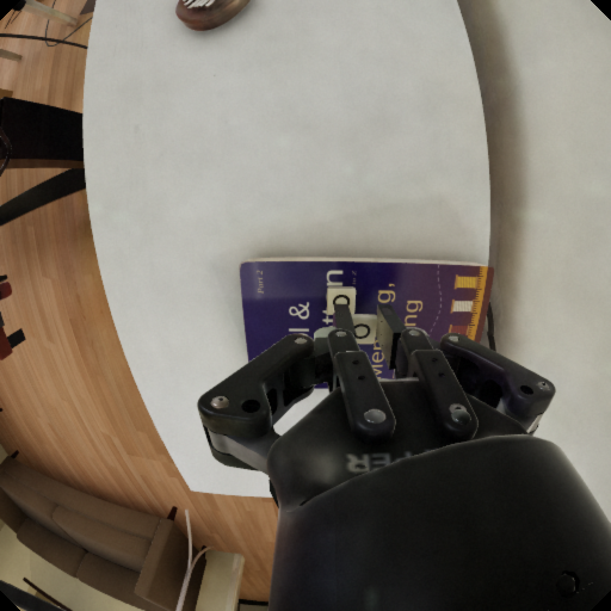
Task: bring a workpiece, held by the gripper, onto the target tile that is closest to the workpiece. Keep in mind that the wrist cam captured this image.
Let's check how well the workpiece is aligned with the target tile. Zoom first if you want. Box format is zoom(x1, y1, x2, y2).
zoom(280, 240, 400, 360)
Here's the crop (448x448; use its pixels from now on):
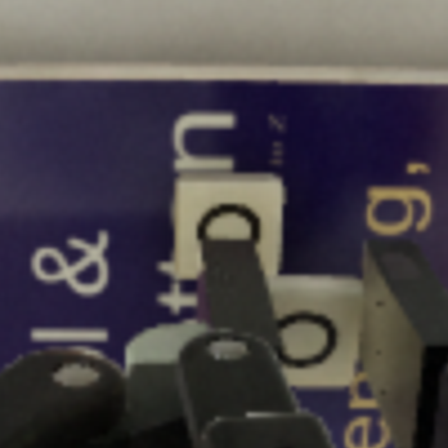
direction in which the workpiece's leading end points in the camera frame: [0.03, -0.46, 0.89]
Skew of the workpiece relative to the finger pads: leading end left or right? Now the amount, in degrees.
Unclear from this view: somewhere between 16° left and 24° right. A closer look or another angle would help.
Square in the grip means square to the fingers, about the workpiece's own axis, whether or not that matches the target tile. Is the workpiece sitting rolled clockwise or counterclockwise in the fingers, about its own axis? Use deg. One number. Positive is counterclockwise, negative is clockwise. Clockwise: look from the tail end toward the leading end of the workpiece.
-1
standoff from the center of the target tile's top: 23 mm
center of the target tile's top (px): (229, 231)
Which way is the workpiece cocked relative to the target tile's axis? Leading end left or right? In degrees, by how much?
Unclear from this view: probably between 8° left and 21° right. A closer look or another angle would help.
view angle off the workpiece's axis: 33°
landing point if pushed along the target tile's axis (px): (280, 275)
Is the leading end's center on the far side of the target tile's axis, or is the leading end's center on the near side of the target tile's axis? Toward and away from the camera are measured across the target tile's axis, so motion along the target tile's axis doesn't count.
far side
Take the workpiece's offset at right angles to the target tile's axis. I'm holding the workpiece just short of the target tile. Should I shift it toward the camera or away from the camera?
I should shift it toward the camera.
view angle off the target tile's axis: 21°
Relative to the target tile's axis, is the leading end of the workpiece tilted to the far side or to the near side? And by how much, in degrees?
Unclear from this view: probably between 15° to the near side and 13° to the far side. A closer look or another angle would help.
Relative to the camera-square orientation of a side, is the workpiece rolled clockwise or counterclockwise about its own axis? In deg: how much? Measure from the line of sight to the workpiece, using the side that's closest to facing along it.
clockwise, 18°
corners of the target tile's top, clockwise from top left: (176, 180), (285, 180), (279, 280), (174, 280)
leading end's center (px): (299, 326)
